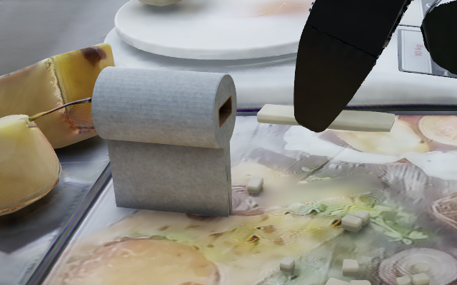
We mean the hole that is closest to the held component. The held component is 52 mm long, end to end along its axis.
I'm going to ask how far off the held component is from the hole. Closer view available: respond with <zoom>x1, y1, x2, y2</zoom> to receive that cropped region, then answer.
<zoom>150, 10, 340, 200</zoom>
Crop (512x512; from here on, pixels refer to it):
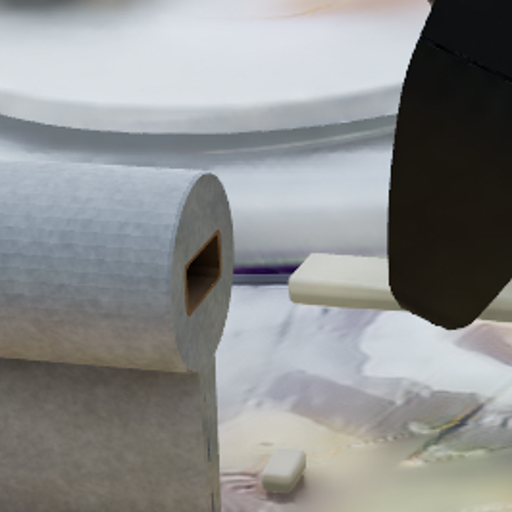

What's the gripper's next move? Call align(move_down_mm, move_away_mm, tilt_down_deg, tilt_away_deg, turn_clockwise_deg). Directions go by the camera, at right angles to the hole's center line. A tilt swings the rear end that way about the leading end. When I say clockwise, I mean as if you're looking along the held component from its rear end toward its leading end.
align(0.3, -1.6, 0, 1, 0)

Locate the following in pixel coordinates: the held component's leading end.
(297, 277)

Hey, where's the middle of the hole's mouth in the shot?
(203, 272)

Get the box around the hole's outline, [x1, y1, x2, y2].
[186, 231, 220, 313]

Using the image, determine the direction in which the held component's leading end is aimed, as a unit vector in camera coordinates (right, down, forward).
[-0.95, -0.09, 0.31]

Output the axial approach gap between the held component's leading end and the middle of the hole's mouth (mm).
14.0 mm

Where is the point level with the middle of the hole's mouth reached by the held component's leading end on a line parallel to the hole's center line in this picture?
(206, 271)
